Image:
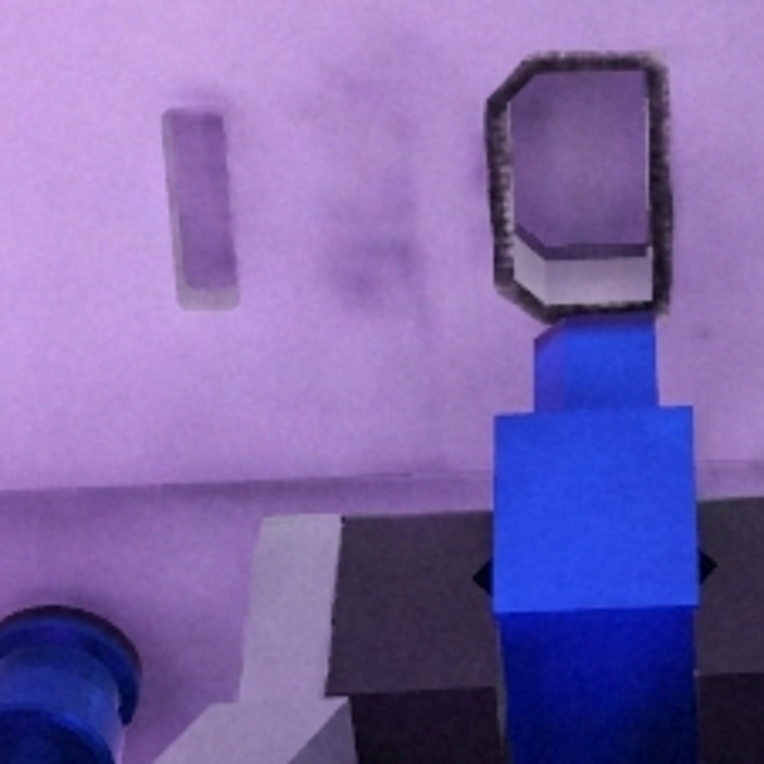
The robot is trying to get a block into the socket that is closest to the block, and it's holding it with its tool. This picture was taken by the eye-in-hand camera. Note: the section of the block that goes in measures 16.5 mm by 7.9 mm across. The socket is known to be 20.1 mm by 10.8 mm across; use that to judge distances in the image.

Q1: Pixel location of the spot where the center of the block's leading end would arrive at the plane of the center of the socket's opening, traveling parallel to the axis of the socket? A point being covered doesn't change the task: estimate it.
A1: (589, 193)

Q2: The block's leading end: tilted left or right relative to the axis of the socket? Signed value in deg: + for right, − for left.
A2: +1

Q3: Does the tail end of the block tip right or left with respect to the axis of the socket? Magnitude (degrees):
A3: 1° left

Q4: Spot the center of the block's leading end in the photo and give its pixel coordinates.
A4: (597, 399)

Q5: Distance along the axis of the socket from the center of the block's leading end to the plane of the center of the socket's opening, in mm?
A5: 33.0 mm

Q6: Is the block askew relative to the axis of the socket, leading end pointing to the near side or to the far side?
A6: Near side

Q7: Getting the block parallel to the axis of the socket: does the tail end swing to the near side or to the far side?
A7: Near side

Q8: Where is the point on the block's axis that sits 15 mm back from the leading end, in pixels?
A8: (601, 577)

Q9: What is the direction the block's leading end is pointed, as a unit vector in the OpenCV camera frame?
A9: [-0.05, -0.65, 0.76]

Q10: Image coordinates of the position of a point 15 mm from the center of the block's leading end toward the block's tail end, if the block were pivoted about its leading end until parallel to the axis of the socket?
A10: (602, 517)

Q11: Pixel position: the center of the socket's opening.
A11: (580, 191)
